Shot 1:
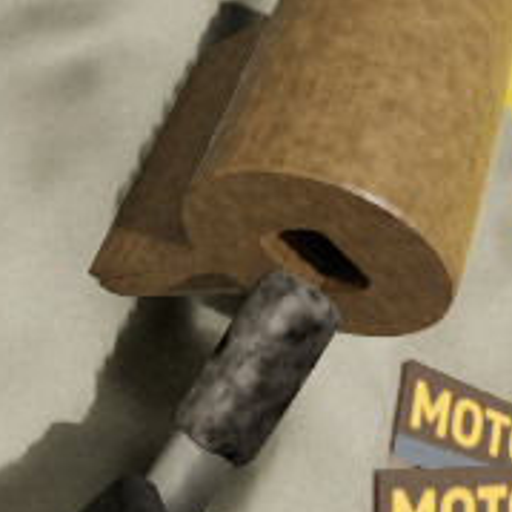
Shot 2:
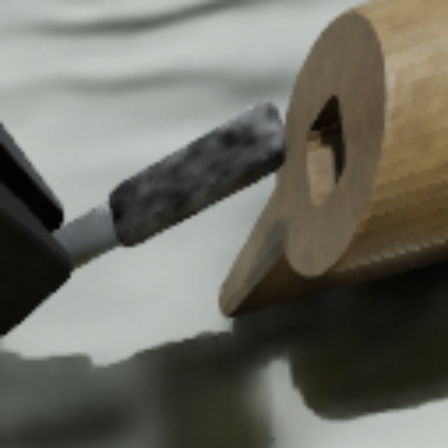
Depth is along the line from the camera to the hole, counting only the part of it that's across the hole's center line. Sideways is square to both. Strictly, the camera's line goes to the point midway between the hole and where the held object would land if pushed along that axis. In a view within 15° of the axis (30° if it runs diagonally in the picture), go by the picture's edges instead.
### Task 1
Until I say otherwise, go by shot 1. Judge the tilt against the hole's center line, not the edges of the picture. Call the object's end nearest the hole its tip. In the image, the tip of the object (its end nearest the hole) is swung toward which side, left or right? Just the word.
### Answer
right
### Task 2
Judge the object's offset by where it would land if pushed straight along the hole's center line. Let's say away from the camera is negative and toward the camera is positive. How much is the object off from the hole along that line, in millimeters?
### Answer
+5.3 mm
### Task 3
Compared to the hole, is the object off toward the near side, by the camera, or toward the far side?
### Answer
Toward the near side, 5.3 mm.
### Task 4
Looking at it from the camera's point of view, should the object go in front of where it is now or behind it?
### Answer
behind
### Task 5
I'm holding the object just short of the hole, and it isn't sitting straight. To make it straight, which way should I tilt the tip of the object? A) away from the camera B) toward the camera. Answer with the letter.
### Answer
A
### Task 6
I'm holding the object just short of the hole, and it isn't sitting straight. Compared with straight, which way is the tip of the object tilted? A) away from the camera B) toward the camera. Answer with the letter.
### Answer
B
